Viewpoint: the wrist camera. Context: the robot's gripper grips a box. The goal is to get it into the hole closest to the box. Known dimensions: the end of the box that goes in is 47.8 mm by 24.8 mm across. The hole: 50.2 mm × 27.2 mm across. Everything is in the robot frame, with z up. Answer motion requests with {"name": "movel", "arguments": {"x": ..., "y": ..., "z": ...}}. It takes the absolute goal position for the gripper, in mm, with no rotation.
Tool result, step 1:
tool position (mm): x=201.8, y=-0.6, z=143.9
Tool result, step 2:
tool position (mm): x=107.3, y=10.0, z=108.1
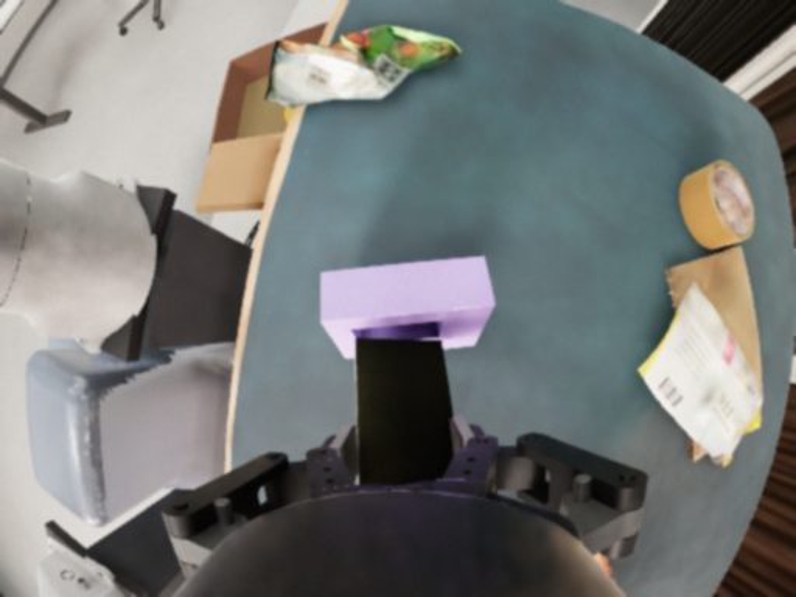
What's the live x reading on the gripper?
107.3 mm
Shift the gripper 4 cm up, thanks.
{"name": "movel", "arguments": {"x": 107.3, "y": 10.0, "z": 148.1}}
